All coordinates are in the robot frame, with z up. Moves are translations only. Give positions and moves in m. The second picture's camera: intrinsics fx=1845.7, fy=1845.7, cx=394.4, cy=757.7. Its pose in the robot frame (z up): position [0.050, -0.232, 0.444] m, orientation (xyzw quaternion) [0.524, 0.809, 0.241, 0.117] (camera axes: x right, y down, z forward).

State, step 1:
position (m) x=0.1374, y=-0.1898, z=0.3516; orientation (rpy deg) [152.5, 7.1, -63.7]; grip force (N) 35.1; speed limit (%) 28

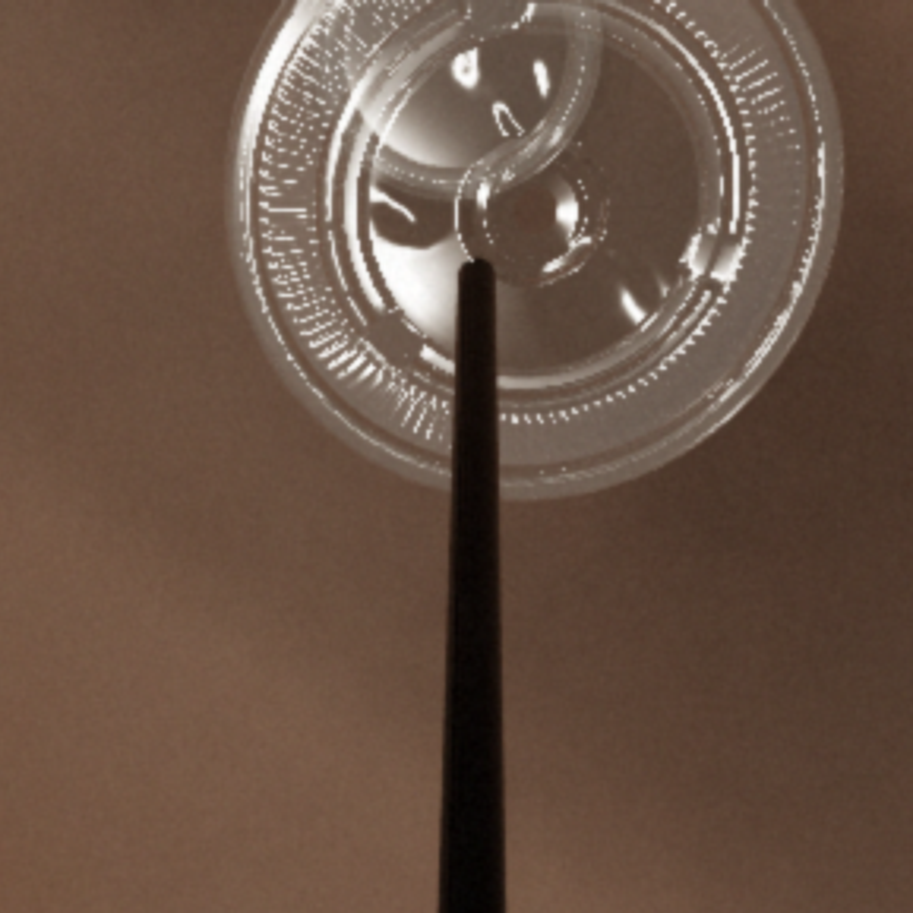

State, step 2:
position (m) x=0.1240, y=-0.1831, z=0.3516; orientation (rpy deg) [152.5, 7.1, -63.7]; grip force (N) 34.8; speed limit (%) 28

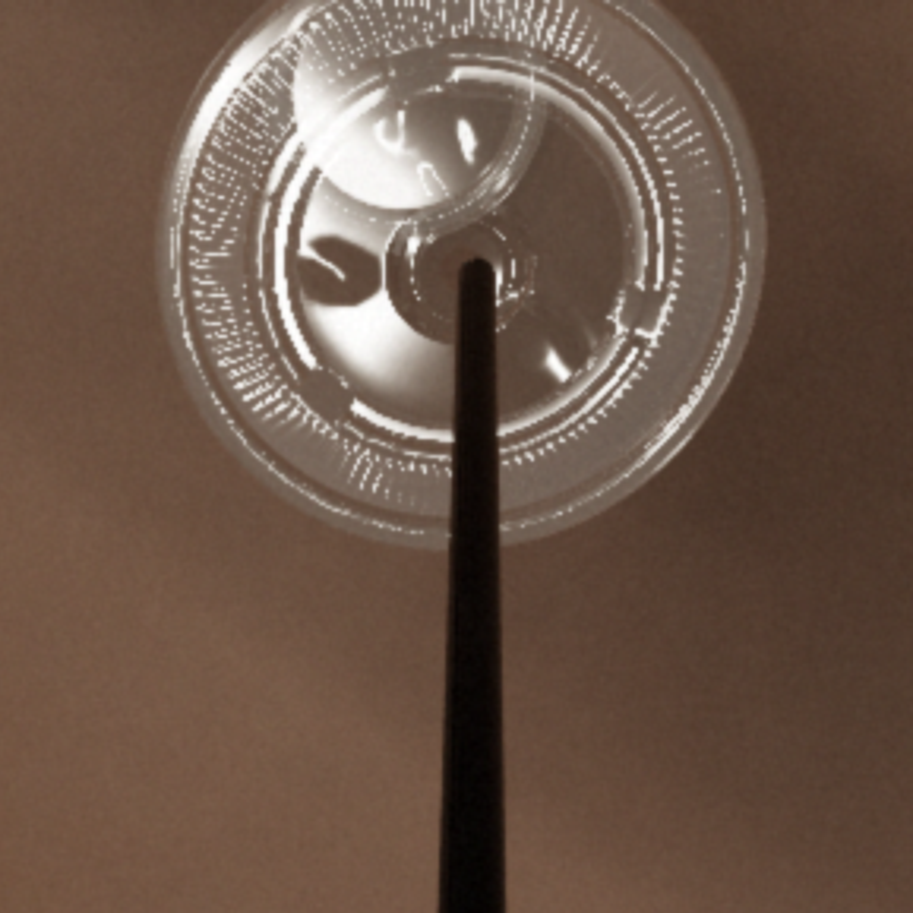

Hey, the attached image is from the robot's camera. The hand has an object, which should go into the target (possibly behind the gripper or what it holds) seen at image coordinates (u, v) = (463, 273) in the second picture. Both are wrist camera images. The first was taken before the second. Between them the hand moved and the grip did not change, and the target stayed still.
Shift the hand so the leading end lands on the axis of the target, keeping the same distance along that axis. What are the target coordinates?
x=0.1302, y=-0.1794, z=0.3516
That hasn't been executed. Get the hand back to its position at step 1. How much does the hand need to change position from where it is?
x=0.0134, y=-0.0067, z=0.0000
